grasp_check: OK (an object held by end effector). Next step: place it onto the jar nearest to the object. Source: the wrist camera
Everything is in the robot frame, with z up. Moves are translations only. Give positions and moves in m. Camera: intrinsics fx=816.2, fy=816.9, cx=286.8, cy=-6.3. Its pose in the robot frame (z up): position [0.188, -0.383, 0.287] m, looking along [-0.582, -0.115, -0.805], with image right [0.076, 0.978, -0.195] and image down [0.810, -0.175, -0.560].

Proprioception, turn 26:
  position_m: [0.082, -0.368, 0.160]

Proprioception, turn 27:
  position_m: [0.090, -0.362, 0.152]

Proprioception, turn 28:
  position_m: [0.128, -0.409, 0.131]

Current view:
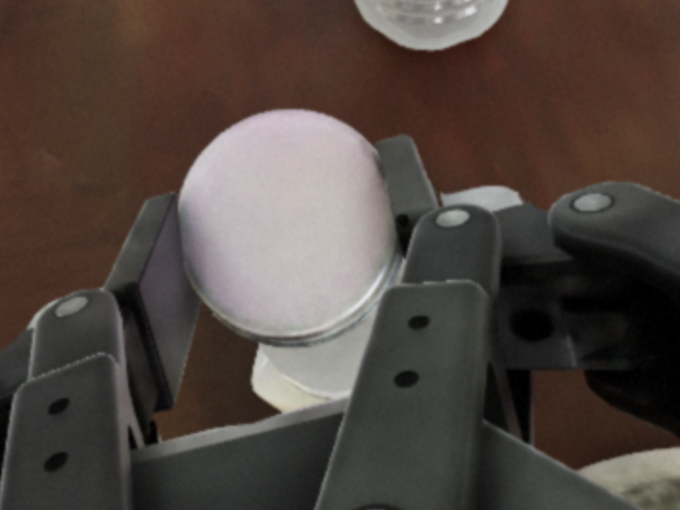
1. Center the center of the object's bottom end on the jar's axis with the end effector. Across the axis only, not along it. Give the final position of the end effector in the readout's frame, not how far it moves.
[0.135, -0.405, 0.131]
